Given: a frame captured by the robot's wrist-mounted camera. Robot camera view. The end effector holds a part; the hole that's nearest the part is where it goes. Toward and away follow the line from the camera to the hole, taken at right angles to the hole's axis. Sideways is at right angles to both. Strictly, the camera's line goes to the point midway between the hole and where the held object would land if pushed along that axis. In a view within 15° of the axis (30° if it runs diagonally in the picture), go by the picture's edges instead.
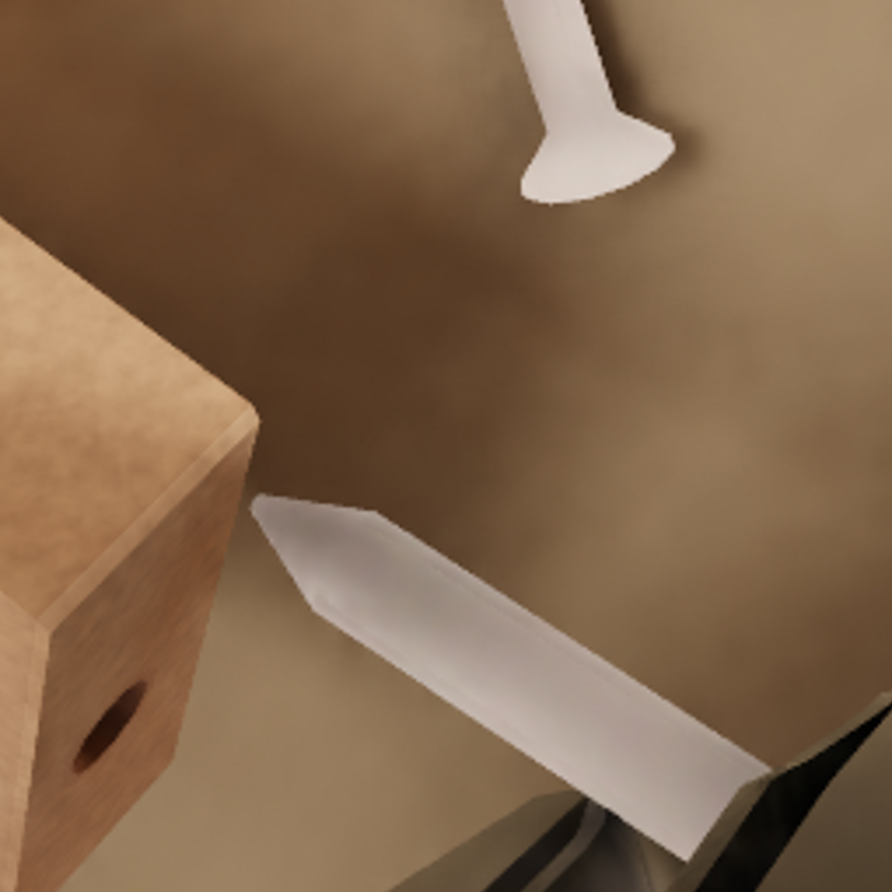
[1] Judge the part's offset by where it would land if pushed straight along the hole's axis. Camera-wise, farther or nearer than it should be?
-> Nearer

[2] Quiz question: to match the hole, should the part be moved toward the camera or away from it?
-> Away from it

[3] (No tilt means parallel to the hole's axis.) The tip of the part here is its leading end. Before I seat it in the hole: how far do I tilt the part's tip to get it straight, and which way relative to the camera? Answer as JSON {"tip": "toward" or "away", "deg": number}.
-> {"tip": "toward", "deg": 4}

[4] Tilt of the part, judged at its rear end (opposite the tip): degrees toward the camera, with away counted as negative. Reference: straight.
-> 4°

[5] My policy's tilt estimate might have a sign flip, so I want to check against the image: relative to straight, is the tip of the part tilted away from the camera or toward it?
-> The tip is tilted away from the camera.

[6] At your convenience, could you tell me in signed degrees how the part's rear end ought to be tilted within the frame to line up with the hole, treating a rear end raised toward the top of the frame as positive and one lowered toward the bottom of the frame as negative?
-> -3°

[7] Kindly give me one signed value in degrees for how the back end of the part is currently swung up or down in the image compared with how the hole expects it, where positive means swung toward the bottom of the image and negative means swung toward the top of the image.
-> -3°

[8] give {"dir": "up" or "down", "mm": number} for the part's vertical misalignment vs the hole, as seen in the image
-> {"dir": "up", "mm": 10.5}

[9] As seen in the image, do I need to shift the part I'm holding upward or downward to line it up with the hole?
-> downward
